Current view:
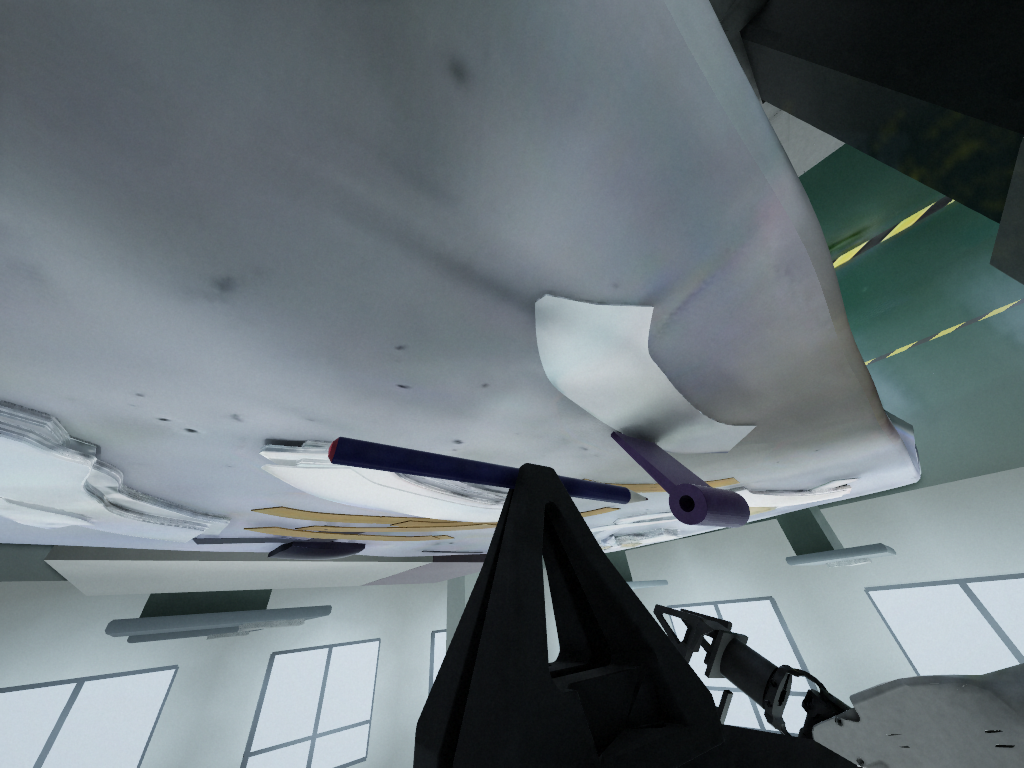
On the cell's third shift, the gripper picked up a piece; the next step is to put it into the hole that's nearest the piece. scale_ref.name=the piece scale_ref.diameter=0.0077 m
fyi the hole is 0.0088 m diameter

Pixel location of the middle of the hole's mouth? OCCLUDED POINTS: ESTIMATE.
x=686, y=503
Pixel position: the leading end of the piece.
x=647, y=499
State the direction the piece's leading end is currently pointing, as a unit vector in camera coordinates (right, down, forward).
[0.84, 0.27, 0.48]
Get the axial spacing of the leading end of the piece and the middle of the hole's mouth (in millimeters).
36.5
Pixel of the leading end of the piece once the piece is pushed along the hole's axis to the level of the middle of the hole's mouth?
x=690, y=504
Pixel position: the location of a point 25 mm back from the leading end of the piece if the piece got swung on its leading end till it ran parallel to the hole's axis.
x=612, y=495
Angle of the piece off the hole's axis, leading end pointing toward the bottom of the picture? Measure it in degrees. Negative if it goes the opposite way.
1.5
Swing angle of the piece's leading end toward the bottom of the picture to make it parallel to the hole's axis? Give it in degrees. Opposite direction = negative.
-1.5
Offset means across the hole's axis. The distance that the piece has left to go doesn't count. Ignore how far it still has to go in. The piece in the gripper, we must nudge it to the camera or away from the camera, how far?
Away from the camera, 2.3 mm.
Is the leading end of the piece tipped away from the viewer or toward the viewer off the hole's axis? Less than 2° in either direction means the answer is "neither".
neither
